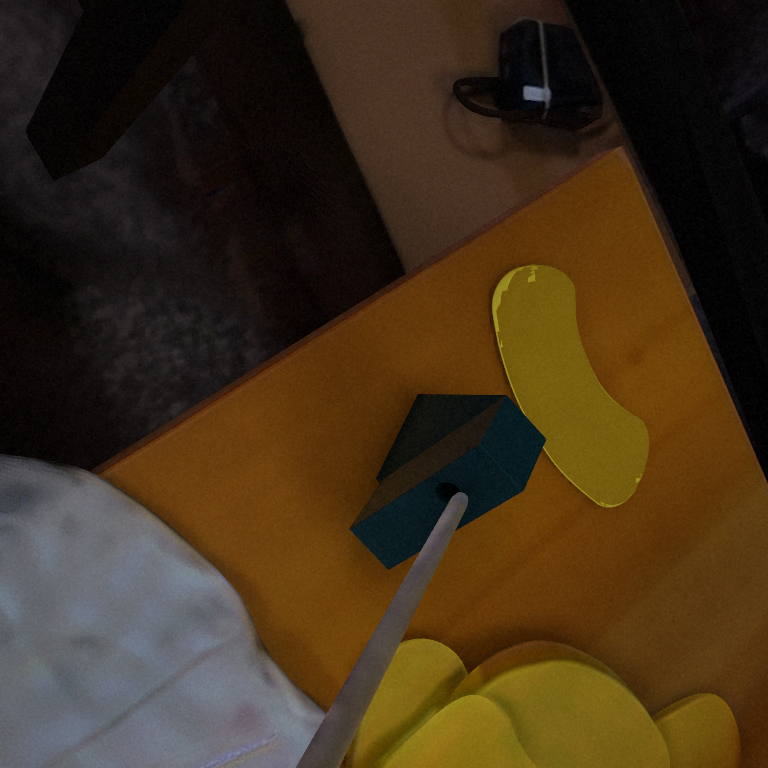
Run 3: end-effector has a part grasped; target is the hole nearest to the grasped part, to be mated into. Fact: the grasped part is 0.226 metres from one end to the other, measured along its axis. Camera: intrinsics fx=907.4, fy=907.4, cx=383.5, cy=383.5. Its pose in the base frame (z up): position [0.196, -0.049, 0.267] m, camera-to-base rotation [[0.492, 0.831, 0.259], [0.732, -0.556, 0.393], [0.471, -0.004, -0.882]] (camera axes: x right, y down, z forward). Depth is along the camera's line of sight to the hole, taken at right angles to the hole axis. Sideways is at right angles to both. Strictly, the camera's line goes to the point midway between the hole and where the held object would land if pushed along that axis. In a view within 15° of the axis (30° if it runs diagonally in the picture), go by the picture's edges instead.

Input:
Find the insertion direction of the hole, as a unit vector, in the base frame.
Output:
[0.00, 0.85, -0.53]
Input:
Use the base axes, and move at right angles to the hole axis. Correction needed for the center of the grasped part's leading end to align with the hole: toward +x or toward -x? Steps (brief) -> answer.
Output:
Move to the right ≈ -3.8 mm, along [0.79, 0.32, 0.52]
Move away from the viewer ≈ 1.8 mm, along [0.61, -0.42, -0.67]
x: -3.8 × 0.79 + 1.8 × 0.61 = -1.9 mm
So: -x
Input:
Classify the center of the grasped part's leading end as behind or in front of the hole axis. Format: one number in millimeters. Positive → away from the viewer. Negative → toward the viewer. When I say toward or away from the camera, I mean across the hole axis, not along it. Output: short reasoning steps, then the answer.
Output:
Leading end at (462, 496), hole at (448, 493)
Gap along the axis ≈ 0.5 mm
Pushed straight in, it lands at (462, 495)
Its miss has a component of 4.9 px toward the viewer
Scale that way ≈ 2.73 px/mm
Offset = 4.9 / 2.73 = 1.8 mm
So: -1.8
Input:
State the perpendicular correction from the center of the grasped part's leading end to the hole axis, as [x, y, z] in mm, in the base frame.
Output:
[-1.9, -2.0, -3.2]
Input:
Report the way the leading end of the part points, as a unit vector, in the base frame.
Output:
[0.06, 0.81, -0.59]
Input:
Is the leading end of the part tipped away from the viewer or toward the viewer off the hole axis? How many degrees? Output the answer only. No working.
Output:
5° away
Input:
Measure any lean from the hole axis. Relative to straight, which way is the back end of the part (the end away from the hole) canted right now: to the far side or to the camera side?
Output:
Camera side
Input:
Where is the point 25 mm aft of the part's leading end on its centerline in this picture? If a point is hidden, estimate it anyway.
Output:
(435, 545)
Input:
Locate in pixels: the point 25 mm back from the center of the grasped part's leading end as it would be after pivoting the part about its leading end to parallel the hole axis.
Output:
(432, 552)
